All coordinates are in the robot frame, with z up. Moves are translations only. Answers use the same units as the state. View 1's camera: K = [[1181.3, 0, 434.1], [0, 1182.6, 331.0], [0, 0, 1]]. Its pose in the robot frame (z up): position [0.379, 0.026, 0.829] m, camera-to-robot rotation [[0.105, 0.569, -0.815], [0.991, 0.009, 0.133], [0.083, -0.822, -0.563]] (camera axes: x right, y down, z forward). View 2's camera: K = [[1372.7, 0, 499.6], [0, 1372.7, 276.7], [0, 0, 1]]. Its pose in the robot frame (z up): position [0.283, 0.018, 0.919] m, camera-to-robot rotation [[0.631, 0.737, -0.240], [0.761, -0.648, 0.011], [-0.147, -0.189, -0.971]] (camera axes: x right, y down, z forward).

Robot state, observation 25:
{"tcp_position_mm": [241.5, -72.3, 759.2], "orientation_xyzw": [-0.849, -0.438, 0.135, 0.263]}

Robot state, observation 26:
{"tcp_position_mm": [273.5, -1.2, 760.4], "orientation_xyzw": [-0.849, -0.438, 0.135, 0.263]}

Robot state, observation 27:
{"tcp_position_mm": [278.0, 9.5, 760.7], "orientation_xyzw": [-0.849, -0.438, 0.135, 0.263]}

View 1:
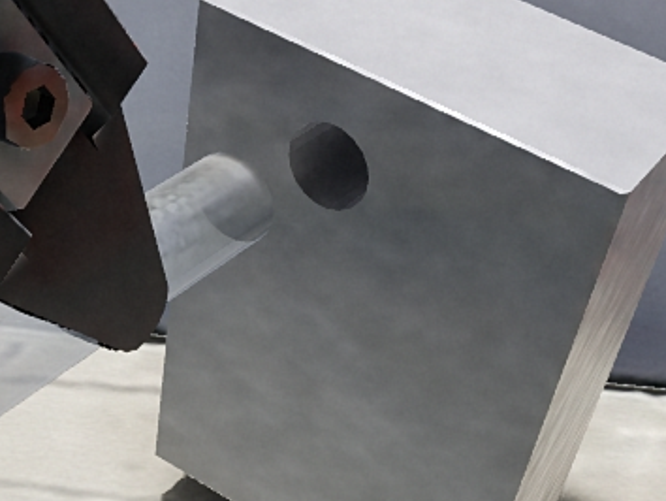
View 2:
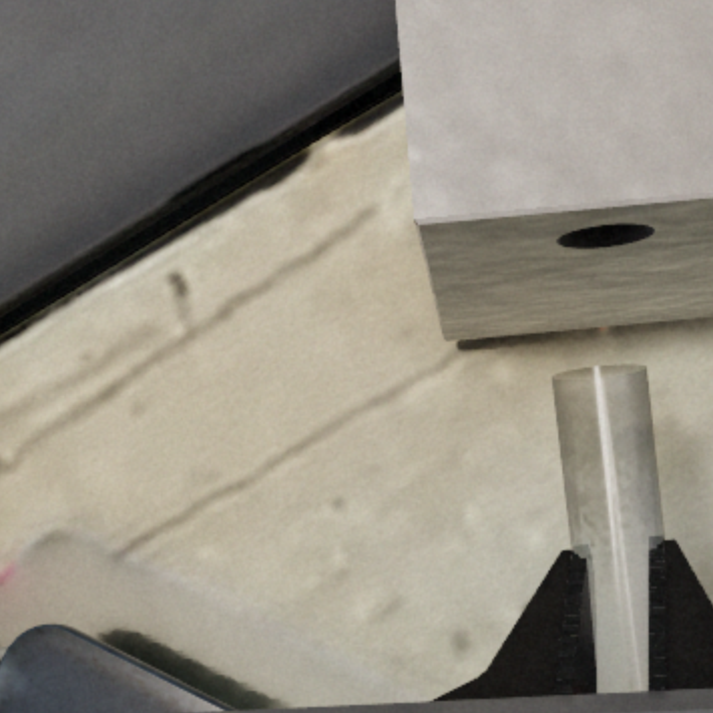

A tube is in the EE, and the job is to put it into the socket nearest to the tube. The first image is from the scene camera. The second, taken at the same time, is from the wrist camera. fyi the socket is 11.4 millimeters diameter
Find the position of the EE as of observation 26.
[273.5, -1.2, 760.4]
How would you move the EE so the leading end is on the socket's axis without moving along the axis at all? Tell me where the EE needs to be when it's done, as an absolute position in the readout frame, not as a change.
[279.3, 11.5, 758.9]
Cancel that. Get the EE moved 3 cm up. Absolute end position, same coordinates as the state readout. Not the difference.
[278.0, 9.5, 790.7]
